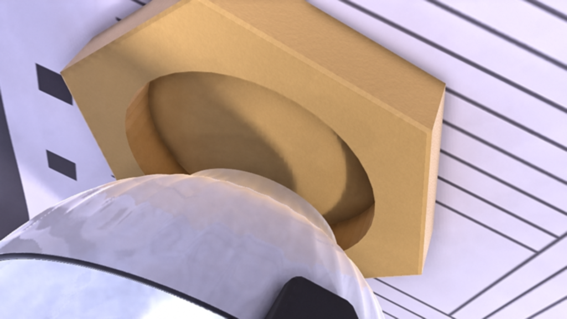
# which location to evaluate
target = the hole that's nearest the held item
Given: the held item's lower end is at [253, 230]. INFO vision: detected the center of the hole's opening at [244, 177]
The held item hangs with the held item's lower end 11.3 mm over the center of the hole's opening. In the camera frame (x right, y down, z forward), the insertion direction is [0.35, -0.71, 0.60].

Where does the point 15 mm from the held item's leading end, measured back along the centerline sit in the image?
[235, 269]
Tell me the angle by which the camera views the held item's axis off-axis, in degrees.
57
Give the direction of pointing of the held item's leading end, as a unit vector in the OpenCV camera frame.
[0.33, -0.69, 0.65]
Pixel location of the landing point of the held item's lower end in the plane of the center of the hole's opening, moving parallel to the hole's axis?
[267, 203]
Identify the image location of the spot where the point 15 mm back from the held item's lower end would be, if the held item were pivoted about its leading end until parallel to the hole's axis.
[234, 270]
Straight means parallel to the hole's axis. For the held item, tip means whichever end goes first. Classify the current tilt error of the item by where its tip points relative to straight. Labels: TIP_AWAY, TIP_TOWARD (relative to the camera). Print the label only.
TIP_AWAY
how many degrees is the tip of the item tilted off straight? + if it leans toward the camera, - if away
-3°
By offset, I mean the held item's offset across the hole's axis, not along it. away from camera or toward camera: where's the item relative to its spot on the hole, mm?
away from camera, 7.2 mm
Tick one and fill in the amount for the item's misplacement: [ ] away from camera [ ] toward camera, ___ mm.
Away from camera, 7.2 mm
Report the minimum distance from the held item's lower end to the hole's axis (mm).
12.4
